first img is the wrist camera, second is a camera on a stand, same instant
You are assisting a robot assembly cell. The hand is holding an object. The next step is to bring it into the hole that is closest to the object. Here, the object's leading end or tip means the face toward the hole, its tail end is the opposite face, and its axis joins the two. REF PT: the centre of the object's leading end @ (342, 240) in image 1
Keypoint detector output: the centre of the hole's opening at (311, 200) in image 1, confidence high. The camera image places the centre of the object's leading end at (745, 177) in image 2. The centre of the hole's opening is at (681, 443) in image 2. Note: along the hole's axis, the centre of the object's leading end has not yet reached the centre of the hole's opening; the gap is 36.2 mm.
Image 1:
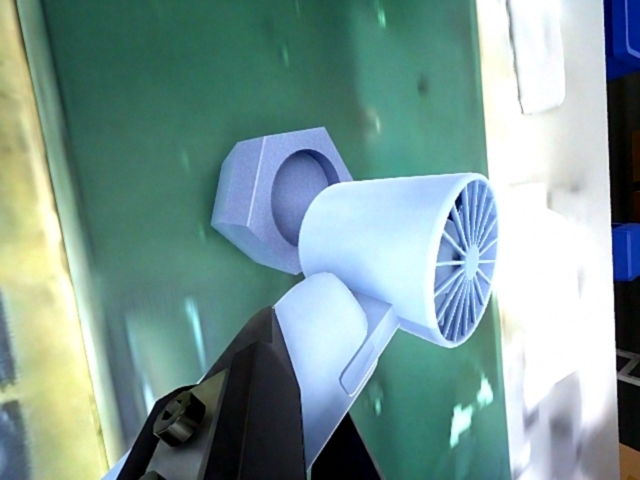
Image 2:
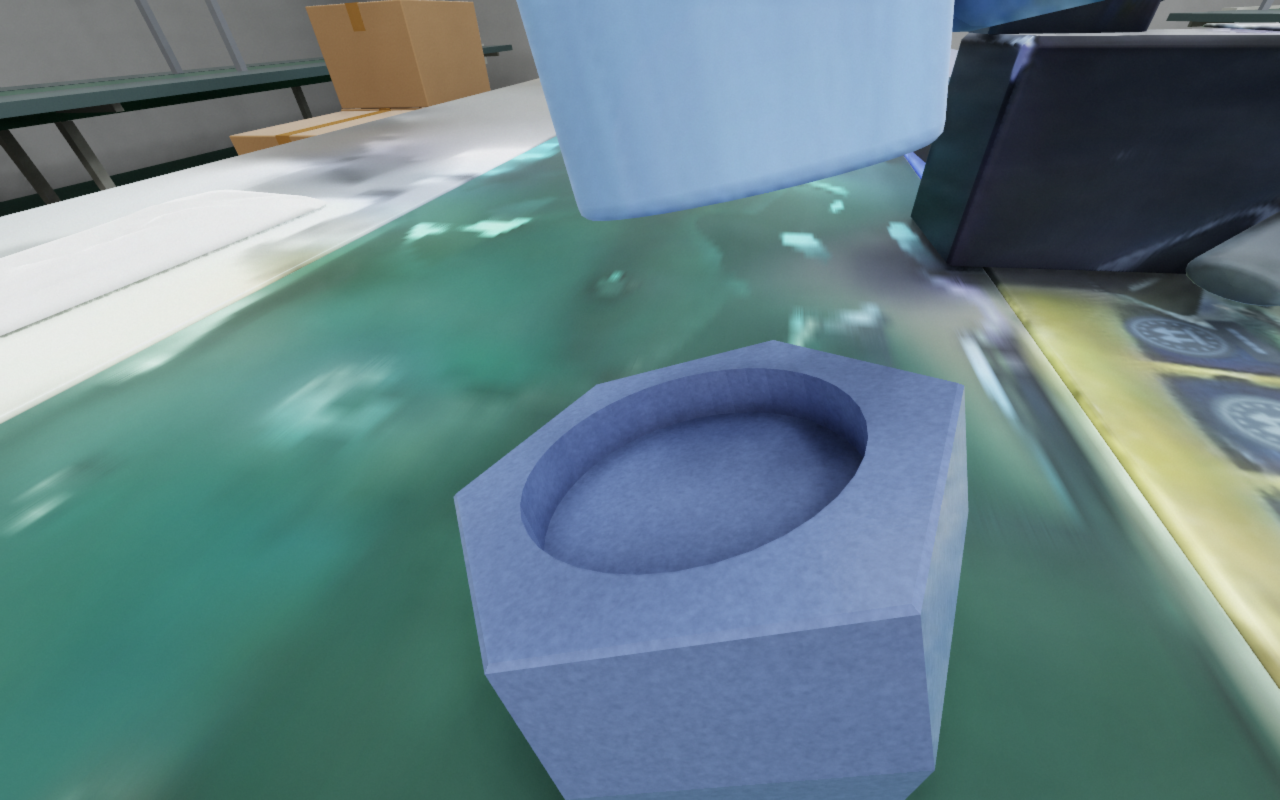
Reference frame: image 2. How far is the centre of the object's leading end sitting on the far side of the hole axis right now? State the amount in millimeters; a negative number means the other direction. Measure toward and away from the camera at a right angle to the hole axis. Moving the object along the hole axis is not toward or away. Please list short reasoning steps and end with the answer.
Image 2: leading end at (745, 177), hole at (681, 443)
Image 1: leading end at (342, 240), hole at (311, 200)
Let g be the gap along the axis, d the offset away from image 2's camera, and s the offset to the right in image 2
s ≈ 19.7 mm
In image 2 it looks 36.0 mm out along the axis: 0.87 g + 0.49 d - 0.07 s = 36.0
In image 1 it looks 17.6 mm across the axis (down is positive): 0.95 d + 0.31 s = 17.6
Solving: g = 36.2 mm, d = 12.1 mm
Answer: +12.1

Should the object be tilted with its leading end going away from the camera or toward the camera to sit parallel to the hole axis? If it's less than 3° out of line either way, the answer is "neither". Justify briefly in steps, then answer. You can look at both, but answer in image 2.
If it were straight, the object would be seen about 87° from end-on
It's seen about 85° from end-on
Its tail end leans 87 - 85 = 2° toward the camera, so its leading end points away from the camera
Answer: neither

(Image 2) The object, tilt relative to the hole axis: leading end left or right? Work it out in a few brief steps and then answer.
Leading end at (745, 177)
20 mm back along its center line: (725, 19)
If it were straight, that would be at (715, 24)
The difference has a component of 11.2 px right
At about 7.75 px/mm, that's 11.2 / 7.75 = 1.4 mm
Its tail end leans asin(1.4 / 20) = 4° that way, so its leading end points left
Answer: left

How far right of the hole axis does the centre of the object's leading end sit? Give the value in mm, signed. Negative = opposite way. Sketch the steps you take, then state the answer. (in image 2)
Leading end at (745, 177), hole at (681, 443)
Gap along the axis ≈ 36.2 mm
Pushed straight in, it lands at (785, 386)
Its miss has a component of 114.7 px right
Scale that way ≈ 5.81 px/mm
Offset = 114.7 / 5.81 = 19.7 mm
Answer: +19.7
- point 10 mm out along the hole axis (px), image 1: (323, 201)
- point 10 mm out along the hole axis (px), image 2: (665, 391)
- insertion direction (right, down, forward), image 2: [0.29, 0.87, 0.39]
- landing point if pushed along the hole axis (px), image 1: (290, 232)
